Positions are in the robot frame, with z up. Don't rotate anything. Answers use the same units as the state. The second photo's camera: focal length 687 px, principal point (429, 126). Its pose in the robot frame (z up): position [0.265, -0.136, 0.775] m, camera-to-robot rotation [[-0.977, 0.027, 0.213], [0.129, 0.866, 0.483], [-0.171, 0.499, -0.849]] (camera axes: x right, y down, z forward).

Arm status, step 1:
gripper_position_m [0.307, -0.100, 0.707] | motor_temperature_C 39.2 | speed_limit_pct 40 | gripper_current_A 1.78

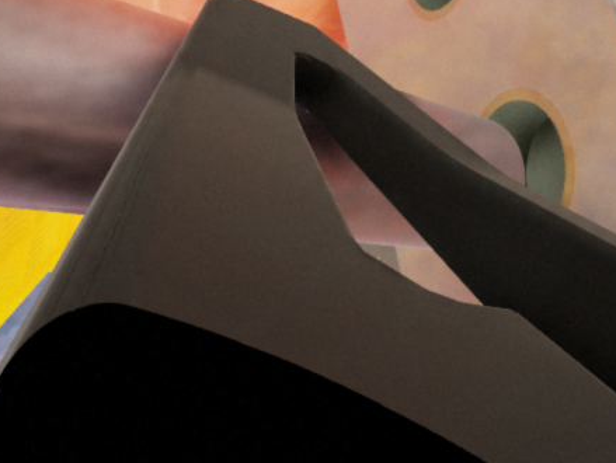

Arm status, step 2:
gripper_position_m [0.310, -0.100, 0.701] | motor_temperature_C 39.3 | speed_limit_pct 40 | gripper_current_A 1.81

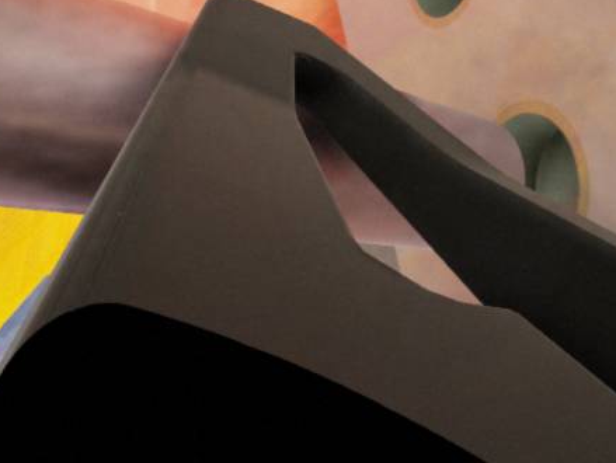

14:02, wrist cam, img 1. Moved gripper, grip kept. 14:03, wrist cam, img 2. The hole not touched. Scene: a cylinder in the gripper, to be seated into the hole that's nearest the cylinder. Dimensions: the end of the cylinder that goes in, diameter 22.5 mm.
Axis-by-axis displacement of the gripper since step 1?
[0.003, 0.000, -0.006]
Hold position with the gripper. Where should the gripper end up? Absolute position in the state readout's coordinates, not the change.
[0.310, -0.100, 0.701]
